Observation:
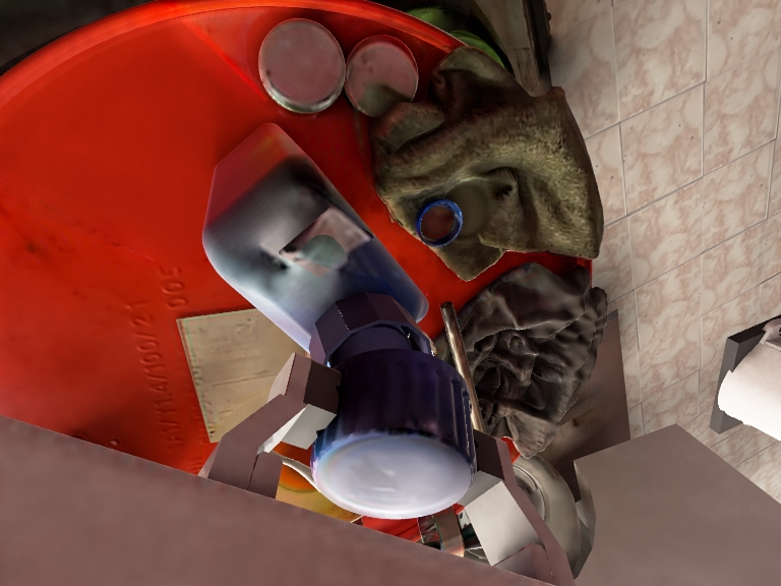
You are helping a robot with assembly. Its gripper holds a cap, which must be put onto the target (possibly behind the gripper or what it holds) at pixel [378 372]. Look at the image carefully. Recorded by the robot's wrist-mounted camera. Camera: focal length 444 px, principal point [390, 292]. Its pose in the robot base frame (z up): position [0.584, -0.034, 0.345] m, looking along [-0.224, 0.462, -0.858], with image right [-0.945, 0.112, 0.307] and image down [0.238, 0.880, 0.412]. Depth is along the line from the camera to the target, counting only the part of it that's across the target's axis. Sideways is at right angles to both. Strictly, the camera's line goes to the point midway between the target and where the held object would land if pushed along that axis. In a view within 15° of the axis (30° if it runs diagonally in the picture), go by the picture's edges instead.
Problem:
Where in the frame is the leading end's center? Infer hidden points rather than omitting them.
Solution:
[394, 403]
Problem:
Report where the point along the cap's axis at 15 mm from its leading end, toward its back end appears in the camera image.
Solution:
[393, 444]
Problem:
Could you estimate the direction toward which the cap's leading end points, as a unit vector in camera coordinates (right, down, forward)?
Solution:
[0.02, -0.60, 0.80]
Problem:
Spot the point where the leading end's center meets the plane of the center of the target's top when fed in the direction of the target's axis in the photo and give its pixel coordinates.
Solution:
[378, 372]
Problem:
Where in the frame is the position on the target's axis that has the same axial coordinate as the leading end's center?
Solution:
[394, 403]
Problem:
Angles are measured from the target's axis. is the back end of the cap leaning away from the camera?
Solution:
yes
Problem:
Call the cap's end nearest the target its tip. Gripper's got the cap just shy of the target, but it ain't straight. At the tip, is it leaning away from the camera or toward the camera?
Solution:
Toward
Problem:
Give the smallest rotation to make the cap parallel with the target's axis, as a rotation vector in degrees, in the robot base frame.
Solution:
[9, -20, 0]
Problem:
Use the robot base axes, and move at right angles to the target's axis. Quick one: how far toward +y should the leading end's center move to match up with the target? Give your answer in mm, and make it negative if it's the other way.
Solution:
0.0
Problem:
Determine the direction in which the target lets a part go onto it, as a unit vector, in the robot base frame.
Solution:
[0.00, 0.00, -1.00]
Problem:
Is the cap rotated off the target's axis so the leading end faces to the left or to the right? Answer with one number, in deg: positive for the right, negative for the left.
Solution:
21
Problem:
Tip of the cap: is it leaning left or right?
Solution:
Right.
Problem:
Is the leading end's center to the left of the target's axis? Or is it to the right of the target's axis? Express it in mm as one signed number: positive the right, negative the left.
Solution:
0.0
